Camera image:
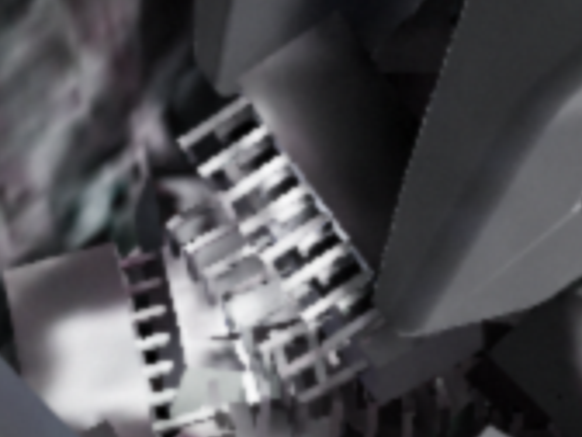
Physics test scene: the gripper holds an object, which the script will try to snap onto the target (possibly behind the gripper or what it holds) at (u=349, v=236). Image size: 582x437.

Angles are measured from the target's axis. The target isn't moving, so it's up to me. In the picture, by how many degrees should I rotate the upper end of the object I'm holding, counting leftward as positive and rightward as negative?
-4°
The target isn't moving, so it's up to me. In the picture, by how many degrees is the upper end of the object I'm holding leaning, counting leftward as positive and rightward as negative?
4°
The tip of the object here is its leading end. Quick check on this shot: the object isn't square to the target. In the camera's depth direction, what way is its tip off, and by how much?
Away from the camera, 18°
